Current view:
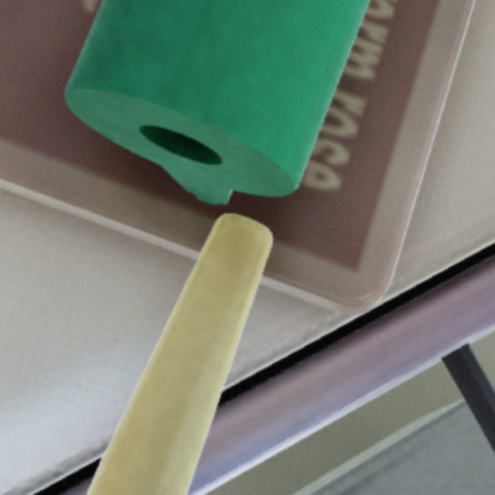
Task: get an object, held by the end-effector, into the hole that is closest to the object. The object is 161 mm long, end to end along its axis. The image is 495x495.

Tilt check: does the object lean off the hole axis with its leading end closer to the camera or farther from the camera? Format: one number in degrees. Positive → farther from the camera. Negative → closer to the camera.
0

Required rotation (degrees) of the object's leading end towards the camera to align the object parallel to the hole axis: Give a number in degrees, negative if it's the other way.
0

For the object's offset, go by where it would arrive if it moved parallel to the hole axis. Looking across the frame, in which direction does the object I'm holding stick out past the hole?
To the right.

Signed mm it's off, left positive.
-10.5 mm
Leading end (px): (248, 221)
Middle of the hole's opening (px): (181, 145)
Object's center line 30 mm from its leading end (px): (154, 461)
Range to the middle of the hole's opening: 18.9 cm
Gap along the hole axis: 0.0053 m
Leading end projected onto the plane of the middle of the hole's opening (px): (264, 180)
